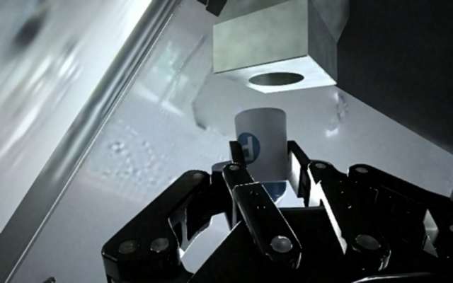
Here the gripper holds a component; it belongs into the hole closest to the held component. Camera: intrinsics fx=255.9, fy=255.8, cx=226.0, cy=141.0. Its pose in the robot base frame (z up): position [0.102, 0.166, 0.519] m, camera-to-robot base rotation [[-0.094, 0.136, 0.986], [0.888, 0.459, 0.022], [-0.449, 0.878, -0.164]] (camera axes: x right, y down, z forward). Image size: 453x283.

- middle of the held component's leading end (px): [259, 113]
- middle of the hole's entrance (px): [275, 79]
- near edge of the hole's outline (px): [276, 72]
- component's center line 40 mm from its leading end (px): [263, 173]
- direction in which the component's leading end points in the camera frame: [-0.04, -0.99, 0.16]
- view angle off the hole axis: 76°
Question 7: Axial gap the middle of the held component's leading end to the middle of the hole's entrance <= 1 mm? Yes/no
no
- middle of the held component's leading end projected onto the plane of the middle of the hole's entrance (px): [259, 81]
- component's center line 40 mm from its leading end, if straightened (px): [260, 173]
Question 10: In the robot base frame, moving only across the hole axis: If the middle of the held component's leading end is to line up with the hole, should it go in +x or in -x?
-x
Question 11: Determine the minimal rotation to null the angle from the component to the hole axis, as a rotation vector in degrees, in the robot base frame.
[1, 8, -4]
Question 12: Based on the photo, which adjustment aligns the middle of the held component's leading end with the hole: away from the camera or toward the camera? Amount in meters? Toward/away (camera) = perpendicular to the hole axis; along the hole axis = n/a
Unclear from this view: probably between 0.0120 m toward and 0.0010 m toward. I'd look again from closer, or from another side.
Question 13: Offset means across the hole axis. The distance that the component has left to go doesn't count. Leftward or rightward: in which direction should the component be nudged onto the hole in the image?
Rightward
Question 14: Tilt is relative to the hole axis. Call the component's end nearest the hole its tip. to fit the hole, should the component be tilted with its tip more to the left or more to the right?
right
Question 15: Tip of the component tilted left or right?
Left
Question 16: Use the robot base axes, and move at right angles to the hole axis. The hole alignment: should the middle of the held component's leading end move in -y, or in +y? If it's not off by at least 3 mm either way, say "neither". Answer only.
+y
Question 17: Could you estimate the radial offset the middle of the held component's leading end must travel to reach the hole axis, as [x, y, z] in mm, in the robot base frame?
[-5.4, 8.8, -3.9]
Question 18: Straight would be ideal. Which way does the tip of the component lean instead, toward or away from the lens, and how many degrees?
Away from the lens, 8°
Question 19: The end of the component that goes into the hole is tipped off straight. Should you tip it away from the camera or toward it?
toward
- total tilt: 9°
